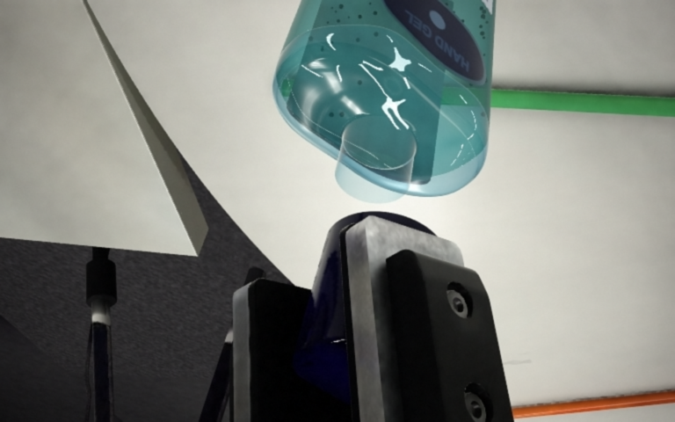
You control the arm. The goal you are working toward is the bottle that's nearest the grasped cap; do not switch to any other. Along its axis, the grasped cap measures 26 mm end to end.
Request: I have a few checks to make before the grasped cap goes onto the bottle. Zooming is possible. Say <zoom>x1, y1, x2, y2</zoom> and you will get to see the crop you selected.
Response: <zoom>280, 20, 560, 300</zoom>
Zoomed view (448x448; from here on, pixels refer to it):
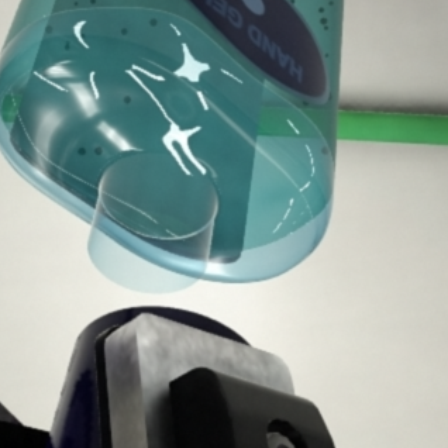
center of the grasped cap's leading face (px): [168, 368]
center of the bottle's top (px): [160, 196]
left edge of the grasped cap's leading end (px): [73, 348]
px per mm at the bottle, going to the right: 7.8
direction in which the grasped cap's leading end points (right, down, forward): [0.19, -0.75, 0.63]
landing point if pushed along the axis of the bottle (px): [195, 214]

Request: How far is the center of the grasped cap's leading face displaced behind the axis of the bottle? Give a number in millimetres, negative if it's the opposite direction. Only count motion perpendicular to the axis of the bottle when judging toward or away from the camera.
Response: 2

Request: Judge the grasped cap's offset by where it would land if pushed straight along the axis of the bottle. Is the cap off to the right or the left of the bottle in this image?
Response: The right

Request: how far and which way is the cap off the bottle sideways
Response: 5 mm right

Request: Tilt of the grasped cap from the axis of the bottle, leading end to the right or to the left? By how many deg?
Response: 0.8 degrees right

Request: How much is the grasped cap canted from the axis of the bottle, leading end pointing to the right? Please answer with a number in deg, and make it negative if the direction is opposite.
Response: 0.8
